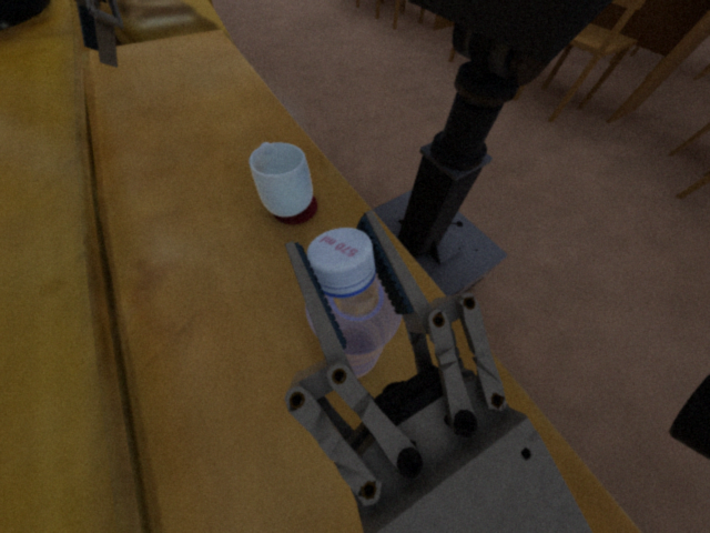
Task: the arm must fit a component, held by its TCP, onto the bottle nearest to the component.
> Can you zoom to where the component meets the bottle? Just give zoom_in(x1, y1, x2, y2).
zoom_in(300, 180, 430, 310)
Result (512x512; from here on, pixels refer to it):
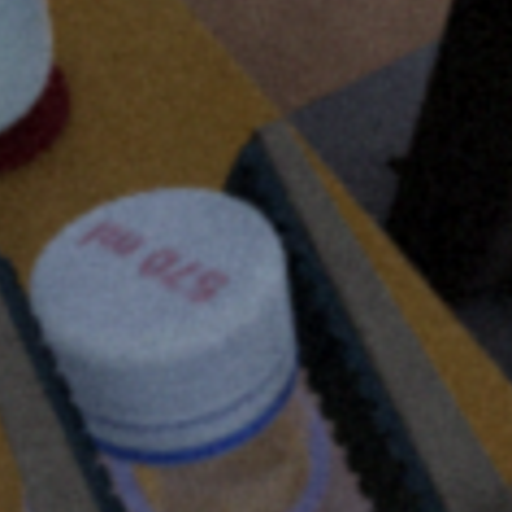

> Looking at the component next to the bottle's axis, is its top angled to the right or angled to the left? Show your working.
Bottom at (180, 373)
20 mm back along its center line: (153, 264)
If it were straight, that would be at (178, 298)
The difference has a component of 26.2 px to the left
At about 7.97 px/mm, that's 26.2 / 7.97 = 3.3 mm
Its top leans asin(3.3 / 20) = 9° that way, so its bottom points to the right
Answer: left

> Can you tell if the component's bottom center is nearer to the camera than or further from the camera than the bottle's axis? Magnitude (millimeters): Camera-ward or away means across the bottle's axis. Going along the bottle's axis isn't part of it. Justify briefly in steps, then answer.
Bottom at (180, 373), bottle at (217, 410)
Gap along the axis ≈ 6.9 mm
Pushed straight on, it lands at (181, 394)
Its miss has a component of 15.6 px further from the camera
Scale that way ≈ 6.16 px/mm
Offset = 15.6 / 6.16 = 2.5 mm
Answer: further, 2.5 mm

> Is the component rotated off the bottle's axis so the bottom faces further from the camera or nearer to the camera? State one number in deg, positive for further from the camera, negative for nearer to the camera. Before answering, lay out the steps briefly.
Bottom at (180, 373)
20 mm back along its center line: (153, 264)
If it were straight, that would be at (178, 298)
The difference has a component of 38.6 px further from the camera
At about 6.76 px/mm, that's 38.6 / 6.76 = 5.7 mm
Its top leans asin(5.7 / 20) = 17° that way, so its bottom points nearer to the camera
Answer: -17
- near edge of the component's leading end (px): (171, 468)
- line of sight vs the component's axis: 45 deg
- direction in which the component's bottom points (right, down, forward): [0.15, 0.71, 0.69]
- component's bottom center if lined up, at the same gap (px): (218, 389)
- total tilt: 19 deg
